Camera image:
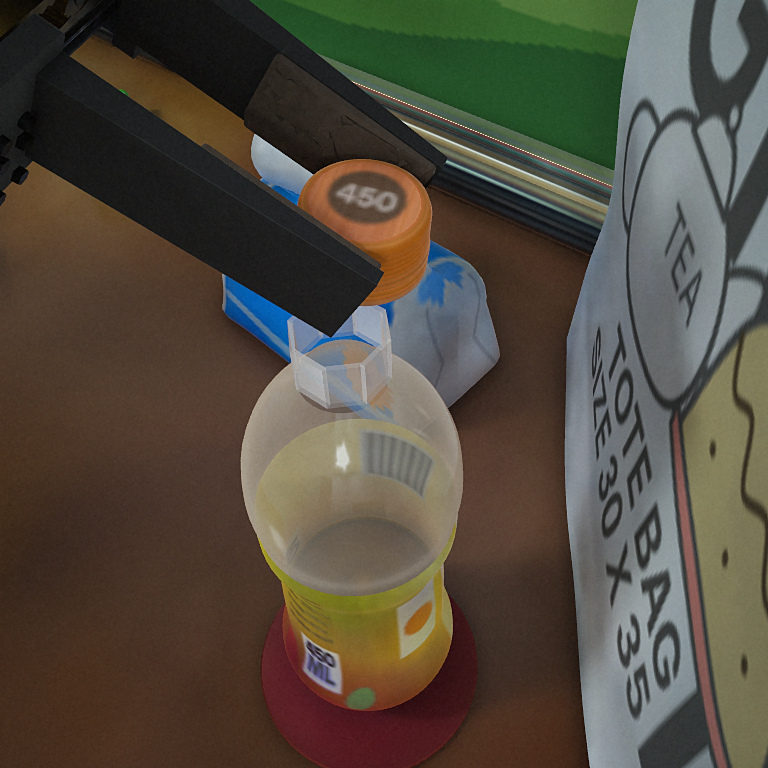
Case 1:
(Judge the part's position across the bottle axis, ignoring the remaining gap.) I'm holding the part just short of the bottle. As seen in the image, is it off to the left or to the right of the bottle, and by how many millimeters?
To the right, 7.2 mm
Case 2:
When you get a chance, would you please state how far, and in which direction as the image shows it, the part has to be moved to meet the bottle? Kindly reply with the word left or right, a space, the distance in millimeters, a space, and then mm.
left 7.2 mm
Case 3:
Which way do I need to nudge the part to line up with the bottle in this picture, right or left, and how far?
Left, 7.2 mm
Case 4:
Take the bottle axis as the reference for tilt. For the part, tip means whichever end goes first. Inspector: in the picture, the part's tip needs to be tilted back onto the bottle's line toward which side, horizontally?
Right
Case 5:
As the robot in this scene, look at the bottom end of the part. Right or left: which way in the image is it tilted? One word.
left
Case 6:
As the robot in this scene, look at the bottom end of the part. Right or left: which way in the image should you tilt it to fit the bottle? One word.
right
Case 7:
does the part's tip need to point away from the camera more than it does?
no
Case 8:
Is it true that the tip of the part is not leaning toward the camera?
Yes
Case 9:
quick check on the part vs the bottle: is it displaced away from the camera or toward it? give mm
away from the camera, 13.0 mm
